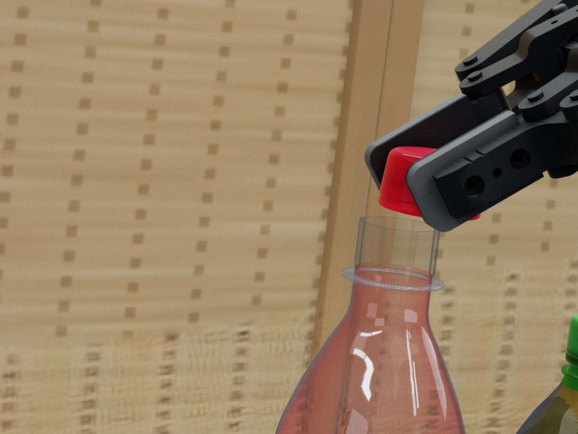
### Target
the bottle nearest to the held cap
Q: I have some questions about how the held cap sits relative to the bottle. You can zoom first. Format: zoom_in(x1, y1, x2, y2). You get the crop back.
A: zoom_in(290, 70, 540, 320)
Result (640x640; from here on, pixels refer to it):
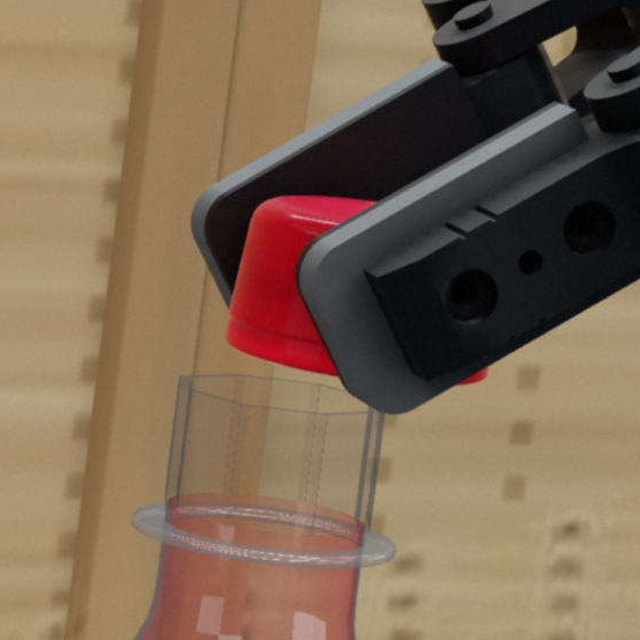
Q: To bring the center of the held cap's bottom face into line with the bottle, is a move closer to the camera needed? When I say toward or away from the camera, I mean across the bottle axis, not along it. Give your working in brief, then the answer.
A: Leading end at (355, 359), bottle at (281, 394)
Gap along the axis ≈ 4.8 mm
Pushed straight on, it lands at (350, 398)
Its miss has a component of 4.4 px farther from the camera
Scale that way ≈ 1.25 px/mm
Offset = 4.4 / 1.25 = 3.5 mm
Answer: yes
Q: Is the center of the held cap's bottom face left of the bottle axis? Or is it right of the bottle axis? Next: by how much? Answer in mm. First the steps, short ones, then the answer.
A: Leading end at (355, 359), bottle at (281, 394)
Gap along the axis ≈ 4.8 mm
Pushed straight on, it lands at (350, 398)
Its miss has a component of 69.7 px right
Scale that way ≈ 8.34 px/mm
Offset = 69.7 / 8.34 = 8.4 mm
Answer: 8.4 mm right
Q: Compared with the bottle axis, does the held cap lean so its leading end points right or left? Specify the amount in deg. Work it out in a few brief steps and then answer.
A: Leading end at (355, 359)
10 mm back along its center line: (367, 278)
If it were straight, that would be at (366, 277)
The difference has a component of 1.2 px right
At about 8.36 px/mm, that's 1.2 / 8.36 = 0.1 mm
Its top leans asin(0.1 / 10) = 1° that way, so its leading end points left
Answer: 1° left
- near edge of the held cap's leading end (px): (354, 380)
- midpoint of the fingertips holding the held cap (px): (324, 286)
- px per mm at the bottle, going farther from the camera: 1.3
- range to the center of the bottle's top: 58.6 cm
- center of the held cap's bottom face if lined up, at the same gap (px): (285, 355)
